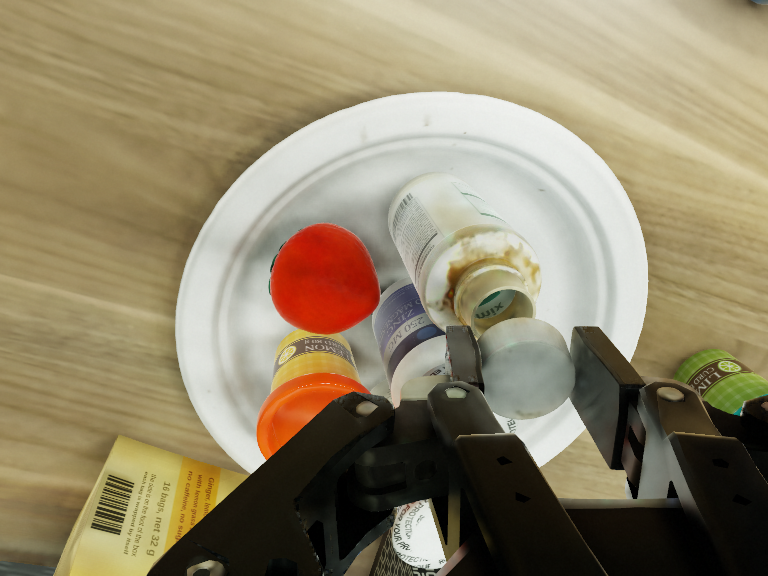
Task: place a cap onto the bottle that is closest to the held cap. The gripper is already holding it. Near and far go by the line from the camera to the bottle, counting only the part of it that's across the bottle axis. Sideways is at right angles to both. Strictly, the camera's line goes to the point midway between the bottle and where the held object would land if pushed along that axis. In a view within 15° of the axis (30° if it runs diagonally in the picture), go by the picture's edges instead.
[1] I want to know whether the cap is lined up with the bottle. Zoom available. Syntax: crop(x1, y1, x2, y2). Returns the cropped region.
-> crop(430, 260, 610, 440)
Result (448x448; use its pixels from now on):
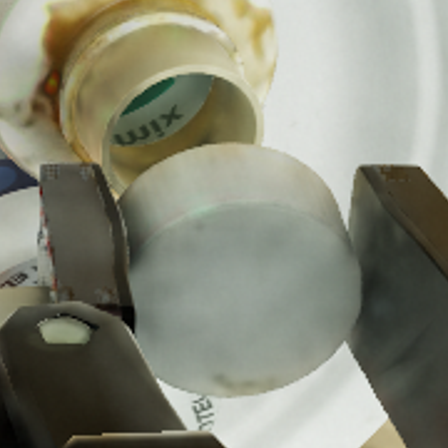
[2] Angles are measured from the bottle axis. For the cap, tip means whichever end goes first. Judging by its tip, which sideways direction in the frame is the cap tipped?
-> Right
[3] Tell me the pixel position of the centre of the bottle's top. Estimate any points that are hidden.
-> (183, 141)
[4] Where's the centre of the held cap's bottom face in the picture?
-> (220, 242)
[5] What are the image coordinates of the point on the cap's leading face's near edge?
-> (164, 156)
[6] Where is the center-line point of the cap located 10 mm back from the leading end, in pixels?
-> (237, 297)
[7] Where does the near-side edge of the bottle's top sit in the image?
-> (144, 80)
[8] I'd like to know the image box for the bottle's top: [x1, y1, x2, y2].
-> [101, 65, 265, 214]
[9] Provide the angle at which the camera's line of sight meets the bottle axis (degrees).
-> 36 degrees
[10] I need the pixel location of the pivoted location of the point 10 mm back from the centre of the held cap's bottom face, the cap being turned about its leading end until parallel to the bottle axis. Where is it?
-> (253, 294)
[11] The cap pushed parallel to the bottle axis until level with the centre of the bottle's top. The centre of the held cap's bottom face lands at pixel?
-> (161, 151)
